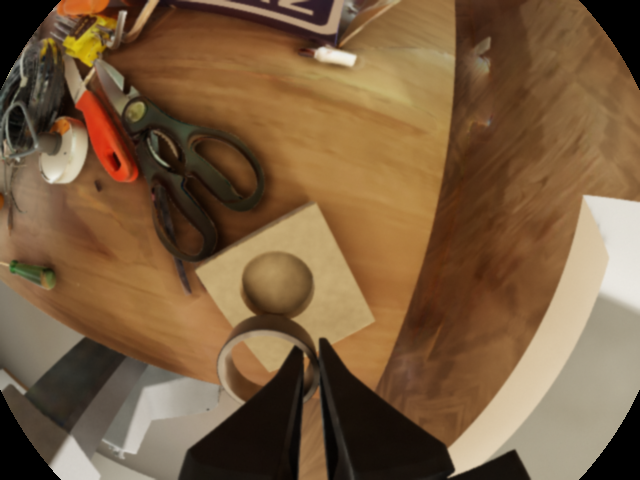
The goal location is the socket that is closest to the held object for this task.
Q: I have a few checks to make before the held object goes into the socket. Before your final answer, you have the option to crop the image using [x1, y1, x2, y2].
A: [190, 200, 420, 430]
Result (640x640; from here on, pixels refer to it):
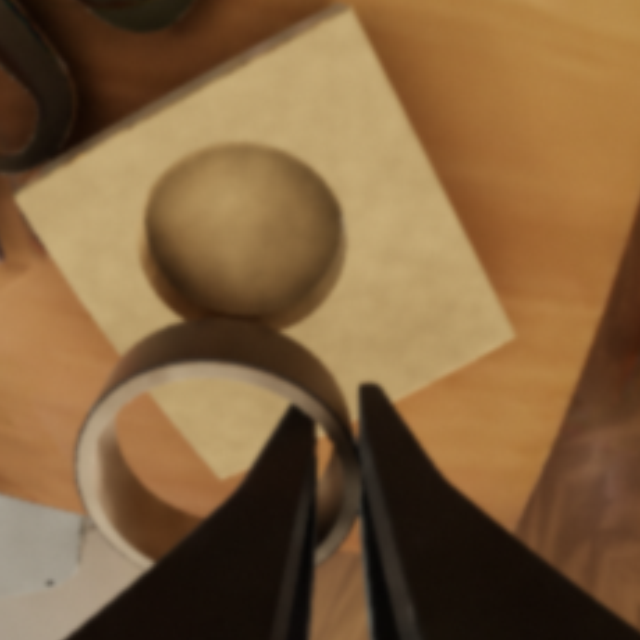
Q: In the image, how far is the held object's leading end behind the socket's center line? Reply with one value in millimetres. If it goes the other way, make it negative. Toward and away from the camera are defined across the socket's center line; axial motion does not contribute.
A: 21.1
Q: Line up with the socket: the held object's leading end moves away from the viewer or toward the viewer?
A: toward
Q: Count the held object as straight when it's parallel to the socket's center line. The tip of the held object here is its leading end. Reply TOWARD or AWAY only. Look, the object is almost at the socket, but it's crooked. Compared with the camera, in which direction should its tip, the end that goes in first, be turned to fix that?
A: TOWARD
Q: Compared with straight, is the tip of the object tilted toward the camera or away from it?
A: The tip is tilted 8° away from the camera.
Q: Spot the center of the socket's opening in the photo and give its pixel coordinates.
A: [241, 245]
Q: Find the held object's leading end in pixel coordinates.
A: [223, 434]
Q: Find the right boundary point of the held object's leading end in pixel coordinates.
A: [350, 442]
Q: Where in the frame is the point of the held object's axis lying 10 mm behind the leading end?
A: [220, 463]
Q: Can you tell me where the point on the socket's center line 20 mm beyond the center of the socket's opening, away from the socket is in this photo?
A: [238, 285]
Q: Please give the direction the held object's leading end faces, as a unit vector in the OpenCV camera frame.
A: [-0.13, -0.04, 0.99]
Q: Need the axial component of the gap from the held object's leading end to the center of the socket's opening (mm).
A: 38.0
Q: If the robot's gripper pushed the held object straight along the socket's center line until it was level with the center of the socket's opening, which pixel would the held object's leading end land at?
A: [230, 330]
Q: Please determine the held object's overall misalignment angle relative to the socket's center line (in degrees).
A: 9
